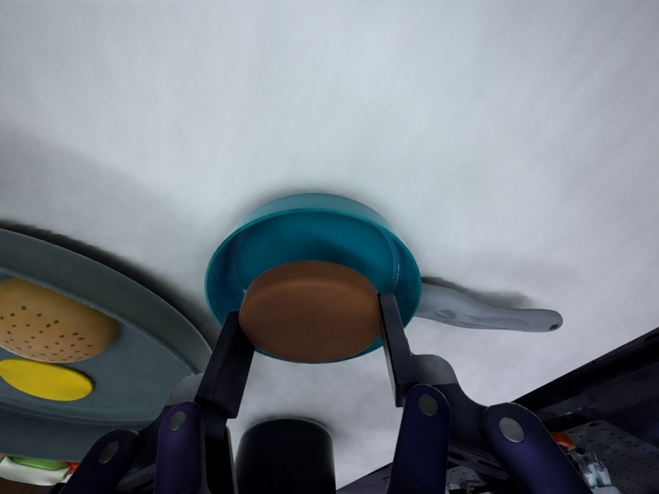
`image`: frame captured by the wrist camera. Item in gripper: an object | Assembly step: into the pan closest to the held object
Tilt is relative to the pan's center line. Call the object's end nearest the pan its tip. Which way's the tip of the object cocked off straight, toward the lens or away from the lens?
Toward

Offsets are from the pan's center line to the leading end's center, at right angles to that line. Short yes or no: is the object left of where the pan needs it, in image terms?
Yes

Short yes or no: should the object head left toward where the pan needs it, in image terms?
No

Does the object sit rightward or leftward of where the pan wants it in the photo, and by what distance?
Leftward, 1.0 mm

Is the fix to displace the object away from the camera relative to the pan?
Yes
